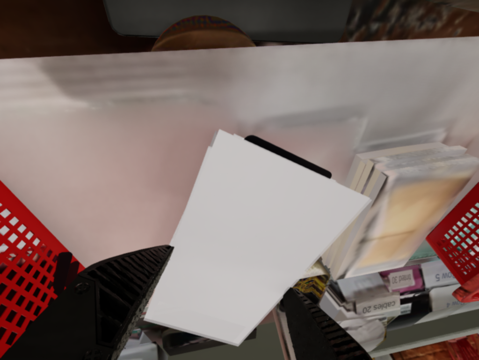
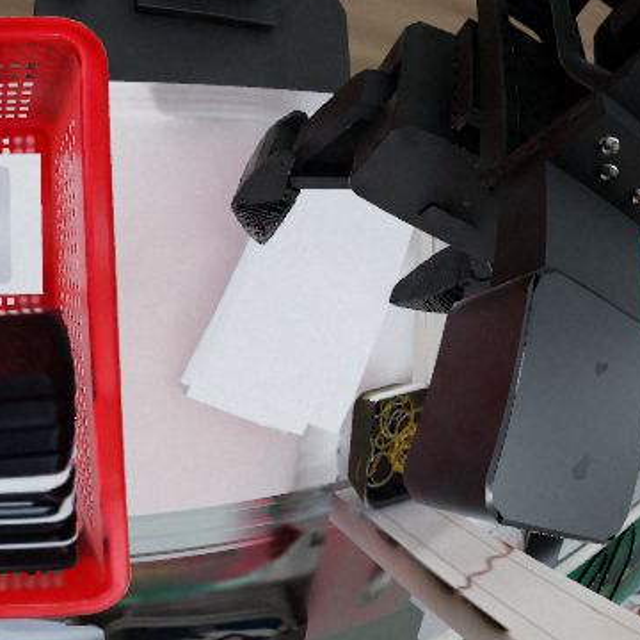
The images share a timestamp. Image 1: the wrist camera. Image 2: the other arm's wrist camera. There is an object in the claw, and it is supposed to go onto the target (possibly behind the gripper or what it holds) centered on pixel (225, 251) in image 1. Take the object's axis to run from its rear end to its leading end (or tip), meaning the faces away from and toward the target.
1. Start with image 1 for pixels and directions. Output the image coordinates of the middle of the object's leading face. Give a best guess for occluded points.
(231, 271)

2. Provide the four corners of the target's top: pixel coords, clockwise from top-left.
(208, 146), (327, 184), (233, 301), (151, 299)

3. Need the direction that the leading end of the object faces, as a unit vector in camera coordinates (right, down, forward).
[0.04, -0.45, 0.89]

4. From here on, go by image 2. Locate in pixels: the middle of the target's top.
(303, 291)

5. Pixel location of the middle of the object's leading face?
(329, 268)

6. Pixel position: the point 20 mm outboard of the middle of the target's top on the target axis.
(319, 294)

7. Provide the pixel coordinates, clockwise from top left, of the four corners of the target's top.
(295, 136), (396, 196), (302, 436), (186, 396)

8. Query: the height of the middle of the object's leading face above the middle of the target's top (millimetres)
26.8

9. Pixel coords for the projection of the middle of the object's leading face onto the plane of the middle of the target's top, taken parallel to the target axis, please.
(307, 266)

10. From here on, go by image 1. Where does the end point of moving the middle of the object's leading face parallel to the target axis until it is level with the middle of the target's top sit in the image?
(227, 239)

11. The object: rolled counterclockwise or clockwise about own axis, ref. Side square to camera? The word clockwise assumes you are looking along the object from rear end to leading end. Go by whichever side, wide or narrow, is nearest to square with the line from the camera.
Clockwise

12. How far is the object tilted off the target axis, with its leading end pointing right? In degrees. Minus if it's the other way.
11

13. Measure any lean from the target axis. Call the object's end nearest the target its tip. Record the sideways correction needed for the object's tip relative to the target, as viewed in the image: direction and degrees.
Left, 11°

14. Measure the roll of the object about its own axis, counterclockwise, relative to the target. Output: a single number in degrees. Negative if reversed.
-1

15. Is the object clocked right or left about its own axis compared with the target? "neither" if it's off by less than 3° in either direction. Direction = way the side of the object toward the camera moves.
neither

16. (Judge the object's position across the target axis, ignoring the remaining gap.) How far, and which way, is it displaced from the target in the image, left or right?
3.3 mm right

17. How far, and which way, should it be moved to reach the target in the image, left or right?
3.3 mm left

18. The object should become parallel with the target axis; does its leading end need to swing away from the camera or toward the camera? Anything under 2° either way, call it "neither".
Toward

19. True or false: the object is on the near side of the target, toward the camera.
True

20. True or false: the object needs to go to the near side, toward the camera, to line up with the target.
False

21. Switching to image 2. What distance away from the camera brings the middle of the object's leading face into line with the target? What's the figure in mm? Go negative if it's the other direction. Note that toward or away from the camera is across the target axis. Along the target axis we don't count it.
-0.5
